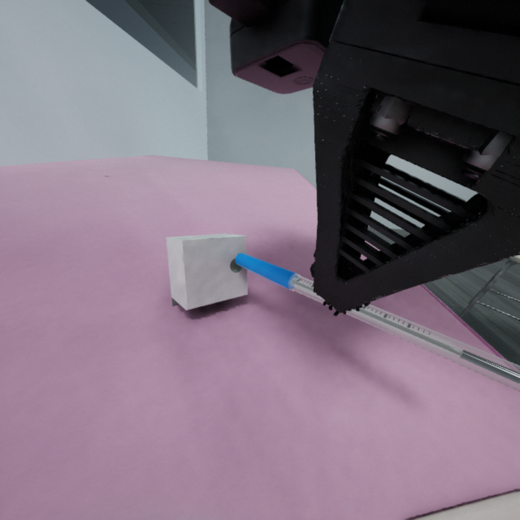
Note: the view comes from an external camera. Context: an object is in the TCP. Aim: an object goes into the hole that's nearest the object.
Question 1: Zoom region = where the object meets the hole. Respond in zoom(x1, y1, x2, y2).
zoom(180, 220, 280, 320)
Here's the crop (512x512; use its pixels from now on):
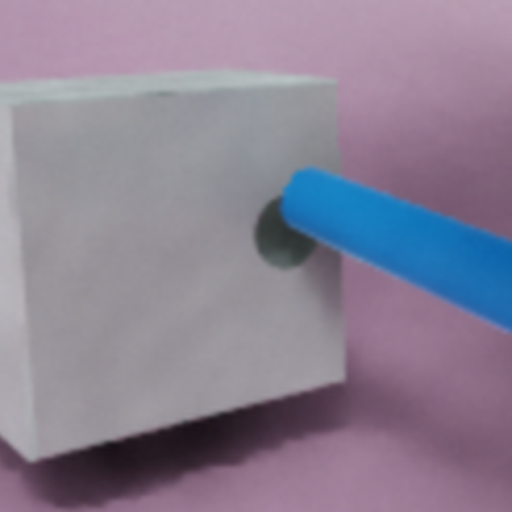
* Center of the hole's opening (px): [287, 231]
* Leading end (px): [301, 196]
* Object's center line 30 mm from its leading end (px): [492, 277]
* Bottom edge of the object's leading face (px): [290, 226]
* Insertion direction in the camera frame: [-0.60, -0.14, 0.78]
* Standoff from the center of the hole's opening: 2 mm
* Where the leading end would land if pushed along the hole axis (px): [291, 193]
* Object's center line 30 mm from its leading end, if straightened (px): [459, 236]
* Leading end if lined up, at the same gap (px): [298, 234]

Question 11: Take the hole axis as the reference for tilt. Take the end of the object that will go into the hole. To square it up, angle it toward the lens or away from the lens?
Away from the lens

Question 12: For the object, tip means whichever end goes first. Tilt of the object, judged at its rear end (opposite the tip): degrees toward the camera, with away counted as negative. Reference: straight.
-13°

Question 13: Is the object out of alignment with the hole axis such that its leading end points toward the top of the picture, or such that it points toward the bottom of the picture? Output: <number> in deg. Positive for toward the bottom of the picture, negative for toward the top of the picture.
-6

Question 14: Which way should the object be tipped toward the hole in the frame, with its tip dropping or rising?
dropping

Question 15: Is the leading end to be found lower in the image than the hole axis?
No
